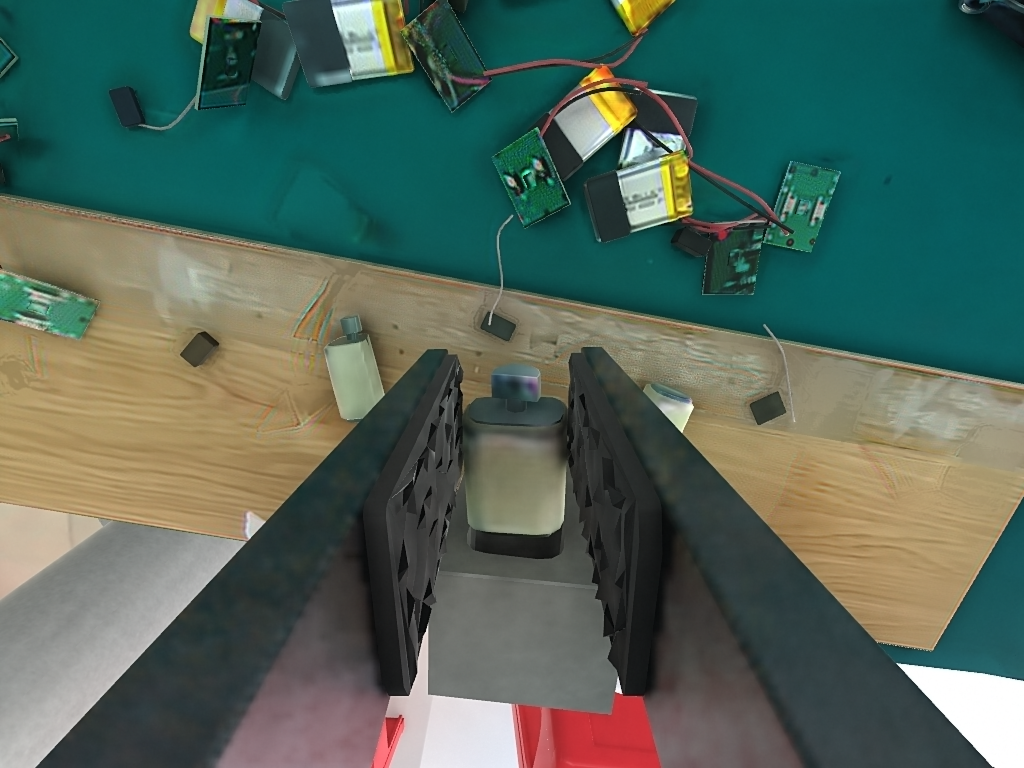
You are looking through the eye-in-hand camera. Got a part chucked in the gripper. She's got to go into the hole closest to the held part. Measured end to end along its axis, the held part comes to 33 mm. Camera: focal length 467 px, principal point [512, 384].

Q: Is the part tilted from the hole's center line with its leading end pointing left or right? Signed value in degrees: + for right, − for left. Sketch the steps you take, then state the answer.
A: Leading end at [516, 519]
30 mm back along its center line: [515, 390]
If it were straight, that would be at [525, 385]
The difference has a component of 9.8 px left
At about 5.3 px/mm, that's 9.8 / 5.3 = 1.8 mm
Its rear end leans asin(1.8 / 30) = 3° that way, so its leading end points right
Answer: 3
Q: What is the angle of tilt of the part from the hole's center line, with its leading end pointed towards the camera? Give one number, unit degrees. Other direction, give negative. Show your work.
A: Leading end at [516, 519]
30 mm back along its center line: [515, 390]
If it were straight, that would be at [525, 385]
The difference has a component of 5.2 px towards the camera
At about 1.68 px/mm, that's 5.2 / 1.68 = 3.1 mm
Its rear end leans asin(3.1 / 30) = 6° that way, so its leading end points away from the camera
Answer: -6
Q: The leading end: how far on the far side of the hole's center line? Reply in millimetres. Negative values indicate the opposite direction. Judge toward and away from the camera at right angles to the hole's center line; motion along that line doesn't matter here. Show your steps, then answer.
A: Leading end at [516, 519], hole at [516, 535]
Gap along the axis ≈ 5.5 mm
Pushed straight in, it lands at [514, 541]
Its miss has a component of 6.0 px towards the camera
Scale that way ≈ 2.87 px/mm
Offset = 6.0 / 2.87 = 2.1 mm
Answer: -2.1
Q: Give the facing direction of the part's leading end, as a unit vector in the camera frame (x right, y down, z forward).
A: [0.01, 0.92, 0.40]
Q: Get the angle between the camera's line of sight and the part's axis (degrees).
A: 50°
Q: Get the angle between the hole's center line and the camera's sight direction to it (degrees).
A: 54°
